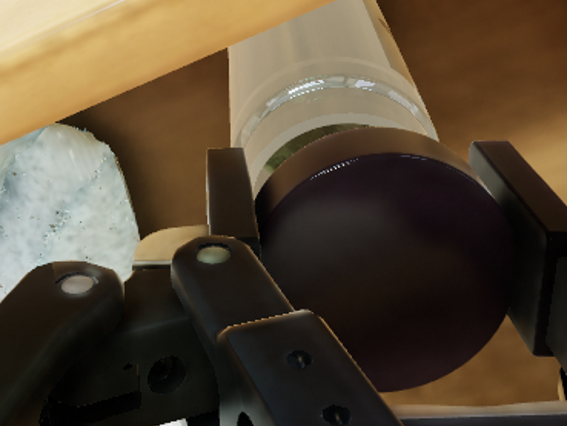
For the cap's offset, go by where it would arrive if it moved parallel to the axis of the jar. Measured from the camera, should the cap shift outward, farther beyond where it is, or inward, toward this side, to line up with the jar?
Inward
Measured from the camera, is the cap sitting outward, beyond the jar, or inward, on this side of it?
Outward
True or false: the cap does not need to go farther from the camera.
True
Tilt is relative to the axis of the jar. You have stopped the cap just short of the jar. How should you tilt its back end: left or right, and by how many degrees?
Left, 4°
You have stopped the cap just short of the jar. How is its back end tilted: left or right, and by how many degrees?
Right, 4°
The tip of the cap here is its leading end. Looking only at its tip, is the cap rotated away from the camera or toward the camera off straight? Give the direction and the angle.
Away from the camera, 7°
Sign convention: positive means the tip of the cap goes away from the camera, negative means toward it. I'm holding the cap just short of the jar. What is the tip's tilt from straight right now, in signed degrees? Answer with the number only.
7
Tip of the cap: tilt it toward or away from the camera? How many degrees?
Toward, 7°
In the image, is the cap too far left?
No
